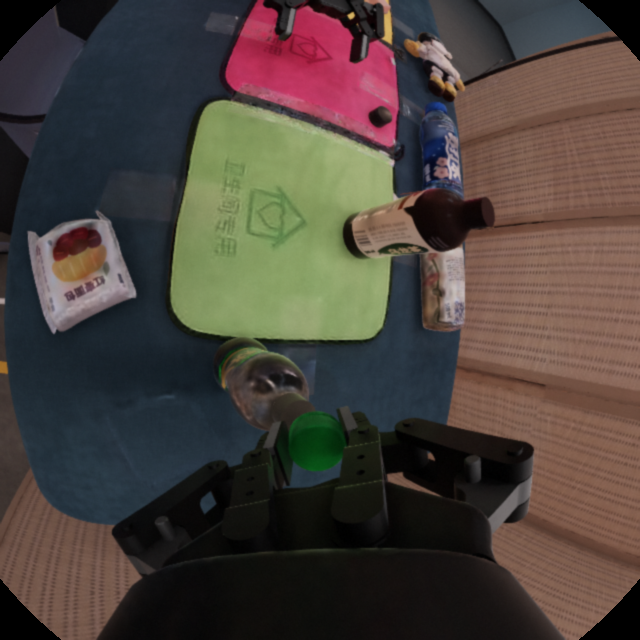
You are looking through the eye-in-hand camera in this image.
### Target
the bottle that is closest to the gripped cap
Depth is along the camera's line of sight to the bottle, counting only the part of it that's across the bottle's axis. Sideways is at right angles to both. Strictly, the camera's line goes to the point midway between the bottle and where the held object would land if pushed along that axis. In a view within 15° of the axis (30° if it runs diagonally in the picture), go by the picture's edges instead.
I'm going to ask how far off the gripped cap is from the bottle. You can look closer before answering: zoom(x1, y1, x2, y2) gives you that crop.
zoom(260, 400, 360, 500)
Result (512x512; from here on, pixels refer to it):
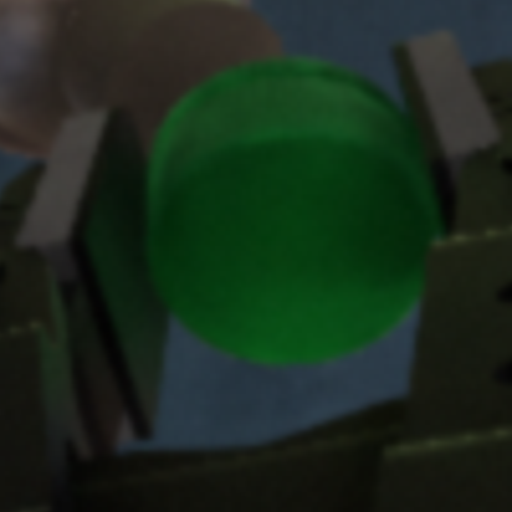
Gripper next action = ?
Swing the gripped cap's rear end 20.2° toward the top of the picture and 17.3° away from the viewer, pivoting on its leading end. Then push it straight on.
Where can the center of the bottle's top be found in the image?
x=198, y=95
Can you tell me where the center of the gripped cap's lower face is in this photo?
x=285, y=175
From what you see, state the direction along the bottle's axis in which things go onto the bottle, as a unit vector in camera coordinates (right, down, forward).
[-0.50, -0.09, 0.86]
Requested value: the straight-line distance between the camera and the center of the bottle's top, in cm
18.5 cm
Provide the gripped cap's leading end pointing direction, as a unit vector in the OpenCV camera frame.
[-0.06, -0.12, 0.99]
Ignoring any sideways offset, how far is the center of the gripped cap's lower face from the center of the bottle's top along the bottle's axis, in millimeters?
23.0 mm
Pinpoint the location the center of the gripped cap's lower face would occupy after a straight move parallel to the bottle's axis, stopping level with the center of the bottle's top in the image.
x=195, y=96
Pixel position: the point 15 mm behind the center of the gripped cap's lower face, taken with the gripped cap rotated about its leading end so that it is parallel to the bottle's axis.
x=355, y=234
